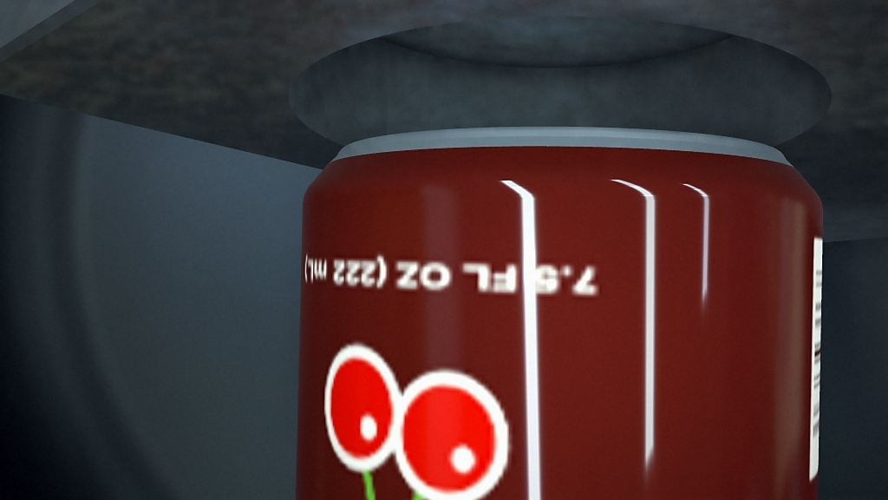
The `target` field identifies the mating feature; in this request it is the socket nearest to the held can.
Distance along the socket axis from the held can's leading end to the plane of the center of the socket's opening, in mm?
4.4 mm

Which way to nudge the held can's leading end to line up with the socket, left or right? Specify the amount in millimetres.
Left, 0.6 mm

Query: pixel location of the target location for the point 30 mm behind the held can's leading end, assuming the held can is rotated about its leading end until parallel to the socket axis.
(550, 418)

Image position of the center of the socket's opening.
(550, 119)

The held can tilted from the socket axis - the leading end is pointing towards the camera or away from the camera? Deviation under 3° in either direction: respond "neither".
Towards

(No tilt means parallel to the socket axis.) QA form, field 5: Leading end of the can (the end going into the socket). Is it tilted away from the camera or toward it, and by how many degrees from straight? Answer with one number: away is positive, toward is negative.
-8°

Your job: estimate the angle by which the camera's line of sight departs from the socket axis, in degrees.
73°

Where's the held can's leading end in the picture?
(555, 156)

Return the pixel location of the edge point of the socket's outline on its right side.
(820, 119)

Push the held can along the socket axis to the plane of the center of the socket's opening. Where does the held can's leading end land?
(556, 119)

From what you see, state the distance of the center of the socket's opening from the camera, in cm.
11.0 cm

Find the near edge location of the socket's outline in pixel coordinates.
(551, 16)

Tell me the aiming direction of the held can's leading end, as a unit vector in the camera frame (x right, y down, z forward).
[0.02, -1.00, 0.01]

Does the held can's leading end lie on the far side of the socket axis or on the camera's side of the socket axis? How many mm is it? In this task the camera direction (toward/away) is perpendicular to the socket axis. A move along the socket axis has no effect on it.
Far side, 0.3 mm
